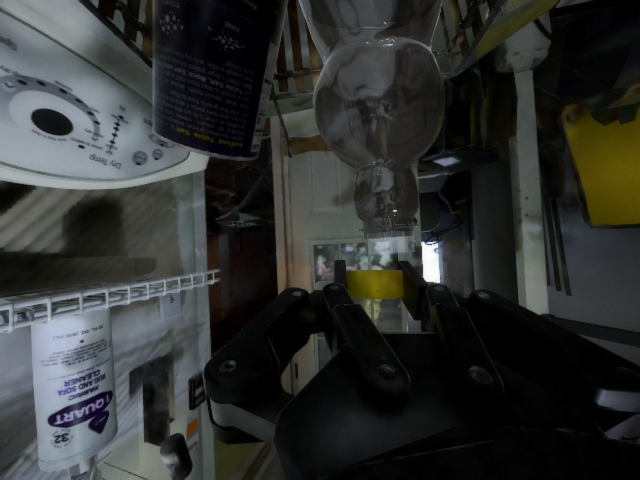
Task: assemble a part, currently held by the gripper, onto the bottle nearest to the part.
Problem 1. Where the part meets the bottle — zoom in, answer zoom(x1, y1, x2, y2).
zoom(320, 230, 440, 350)
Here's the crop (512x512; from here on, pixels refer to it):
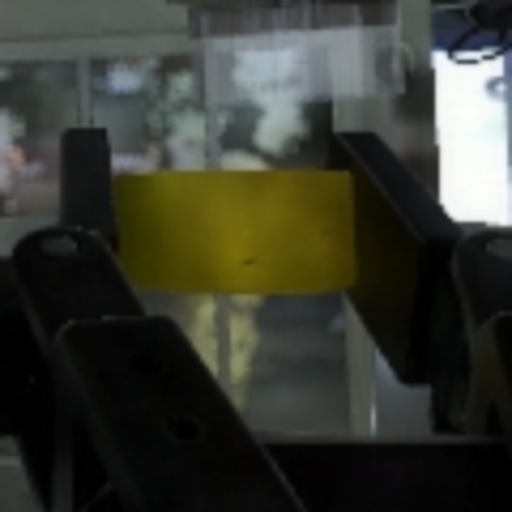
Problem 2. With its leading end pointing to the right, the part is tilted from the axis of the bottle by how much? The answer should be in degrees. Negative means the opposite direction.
1
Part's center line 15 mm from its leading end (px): (233, 278)
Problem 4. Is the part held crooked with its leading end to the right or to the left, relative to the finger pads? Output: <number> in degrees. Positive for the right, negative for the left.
-1
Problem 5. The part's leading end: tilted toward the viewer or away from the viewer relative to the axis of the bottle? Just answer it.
Away
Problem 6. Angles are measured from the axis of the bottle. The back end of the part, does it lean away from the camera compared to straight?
No
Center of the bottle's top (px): (295, 100)
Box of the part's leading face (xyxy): [113, 169, 350, 178]
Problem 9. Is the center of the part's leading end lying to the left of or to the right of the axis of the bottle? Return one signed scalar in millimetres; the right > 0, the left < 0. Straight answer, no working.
-9.9
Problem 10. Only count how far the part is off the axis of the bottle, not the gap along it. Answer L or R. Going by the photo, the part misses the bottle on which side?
L
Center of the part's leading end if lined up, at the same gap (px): (299, 175)
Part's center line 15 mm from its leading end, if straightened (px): (235, 276)
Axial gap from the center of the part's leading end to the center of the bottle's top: 10.7 mm
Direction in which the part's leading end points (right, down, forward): [0.00, -0.99, 0.16]
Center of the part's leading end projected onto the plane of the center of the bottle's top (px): (225, 102)
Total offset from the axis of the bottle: 10.8 mm
